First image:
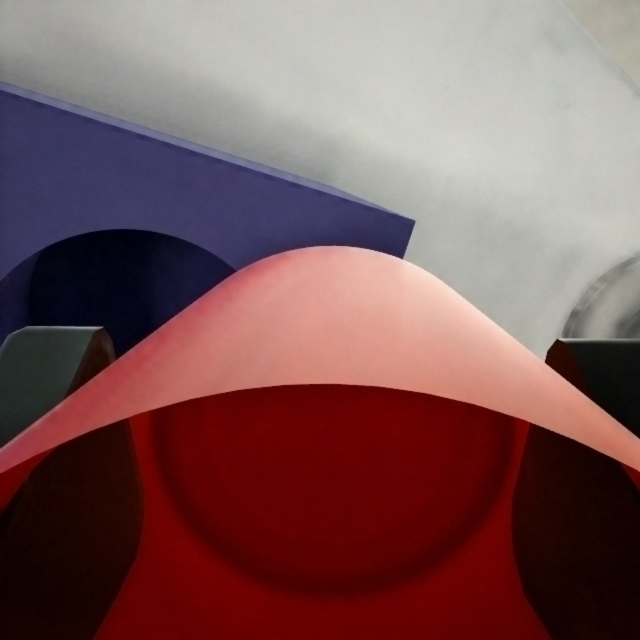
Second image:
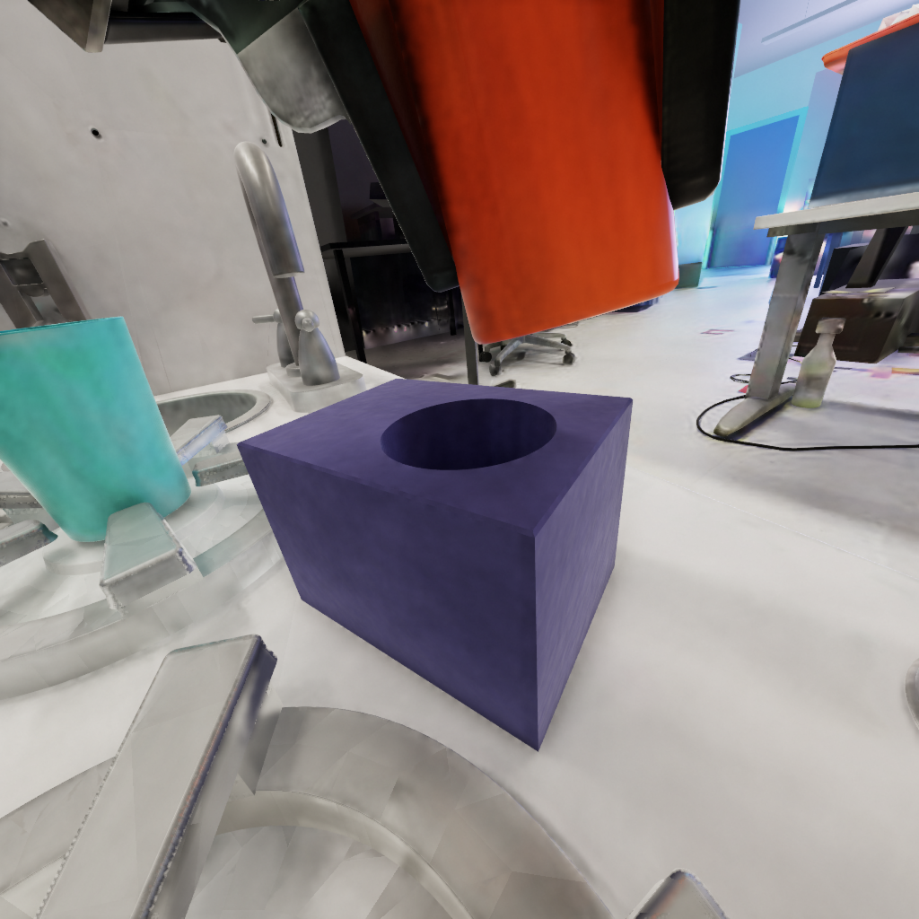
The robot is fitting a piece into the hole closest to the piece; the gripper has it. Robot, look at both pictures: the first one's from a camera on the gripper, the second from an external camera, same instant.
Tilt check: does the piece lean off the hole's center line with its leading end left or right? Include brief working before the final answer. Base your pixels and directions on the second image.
Leading end at [568, 319]
30 mm back along its center line: [533, 120]
If it were straight, that would be at [574, 98]
The difference has a component of 38.1 px left
At about 6.99 px/mm, that's 38.1 / 6.99 = 5.5 mm
Its tail end leans asin(5.5 / 30) = 11° that way, so its leading end points right
Answer: right
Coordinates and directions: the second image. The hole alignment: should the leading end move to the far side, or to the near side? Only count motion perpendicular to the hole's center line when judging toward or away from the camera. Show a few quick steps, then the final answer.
The second image: leading end at [568, 319], hole at [467, 427]
The first image: leading end at [331, 424], hole at [130, 386]
Let g be the gap along the axis, d the offset away from the second image's camera, and s the offset to the right in the second image
s ≈ 20.5 mm
In the second image it looks 17.3 mm out along the axis: 0.93 g + 0.37 d - 0.05 s = 17.3
In the first image it looks 0.6 mm out along the axis: 0.34 g - 0.87 d - 0.36 s = 0.6
Solving: g = 20.2 mm, d = -1.3 mm
Answer: far side
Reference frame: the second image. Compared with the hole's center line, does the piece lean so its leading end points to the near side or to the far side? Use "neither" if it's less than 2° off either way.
near side
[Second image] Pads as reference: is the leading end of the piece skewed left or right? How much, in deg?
1° right
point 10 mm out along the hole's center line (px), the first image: [124, 418]
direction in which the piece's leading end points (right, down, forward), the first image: [0.02, -0.17, 0.99]
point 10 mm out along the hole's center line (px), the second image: [462, 381]
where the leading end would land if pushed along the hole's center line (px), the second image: [565, 424]
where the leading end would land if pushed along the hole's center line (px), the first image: [299, 360]
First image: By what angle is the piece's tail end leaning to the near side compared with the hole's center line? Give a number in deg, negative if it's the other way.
7
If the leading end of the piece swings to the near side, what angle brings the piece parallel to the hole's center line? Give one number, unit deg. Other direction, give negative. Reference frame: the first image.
7
